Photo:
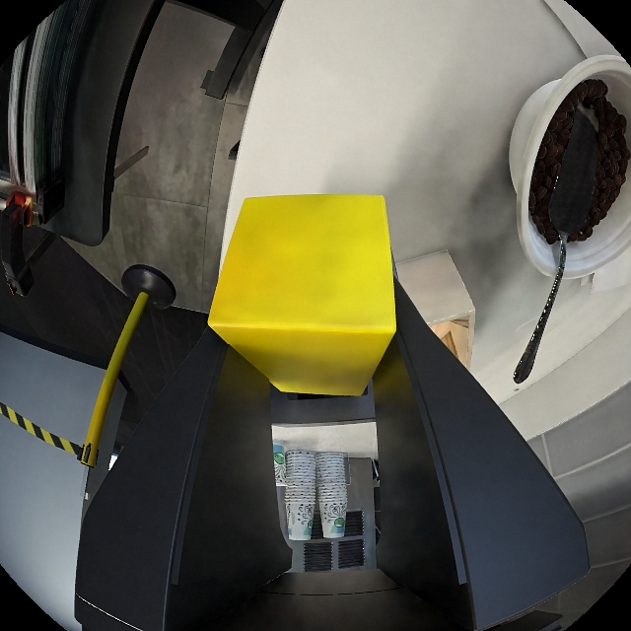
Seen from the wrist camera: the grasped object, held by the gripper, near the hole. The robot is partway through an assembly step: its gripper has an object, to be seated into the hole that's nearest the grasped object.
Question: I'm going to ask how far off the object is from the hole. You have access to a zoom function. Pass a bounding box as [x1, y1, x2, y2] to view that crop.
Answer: [210, 210, 430, 430]
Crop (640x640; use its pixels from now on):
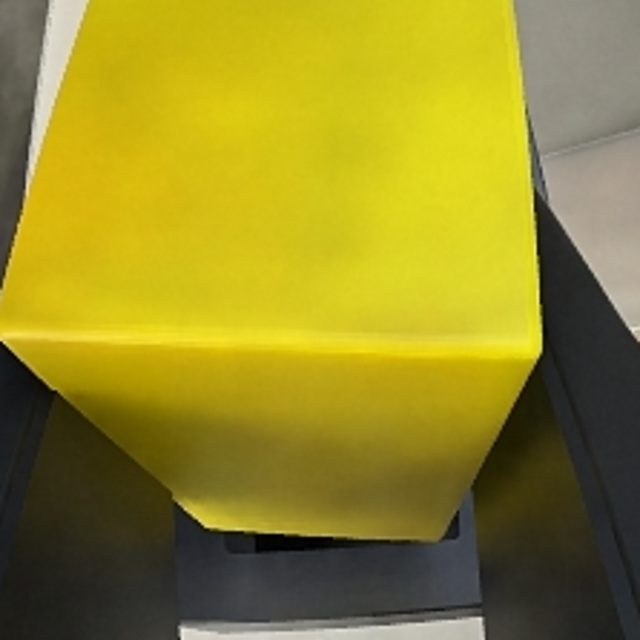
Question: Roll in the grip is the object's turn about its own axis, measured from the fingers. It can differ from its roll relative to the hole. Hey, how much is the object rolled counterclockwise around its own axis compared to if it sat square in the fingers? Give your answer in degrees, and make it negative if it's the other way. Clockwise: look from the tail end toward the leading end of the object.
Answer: -7
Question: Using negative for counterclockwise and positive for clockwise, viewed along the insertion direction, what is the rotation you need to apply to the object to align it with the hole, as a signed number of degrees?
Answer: -7°
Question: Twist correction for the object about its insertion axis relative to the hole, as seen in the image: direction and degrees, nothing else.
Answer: counterclockwise 7°
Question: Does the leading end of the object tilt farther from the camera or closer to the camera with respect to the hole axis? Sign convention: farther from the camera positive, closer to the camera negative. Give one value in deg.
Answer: -1
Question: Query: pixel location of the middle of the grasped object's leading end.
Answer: [329, 422]
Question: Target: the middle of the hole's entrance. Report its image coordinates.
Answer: [335, 435]
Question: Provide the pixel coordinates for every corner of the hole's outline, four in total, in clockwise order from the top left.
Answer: [221, 339], [437, 322], [460, 538], [225, 554]
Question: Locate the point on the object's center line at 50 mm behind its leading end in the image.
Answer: [285, 207]
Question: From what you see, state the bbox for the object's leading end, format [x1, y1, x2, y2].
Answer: [203, 313, 446, 542]
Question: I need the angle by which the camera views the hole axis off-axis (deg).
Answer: 16 deg
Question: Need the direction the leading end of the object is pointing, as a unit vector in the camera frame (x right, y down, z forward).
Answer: [0.09, 0.43, 0.90]
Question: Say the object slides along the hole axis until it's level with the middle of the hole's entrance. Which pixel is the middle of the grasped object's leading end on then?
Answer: [332, 437]
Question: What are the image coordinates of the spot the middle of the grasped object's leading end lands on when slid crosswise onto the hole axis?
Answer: [332, 420]
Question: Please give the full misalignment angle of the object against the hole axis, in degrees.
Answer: 1 deg
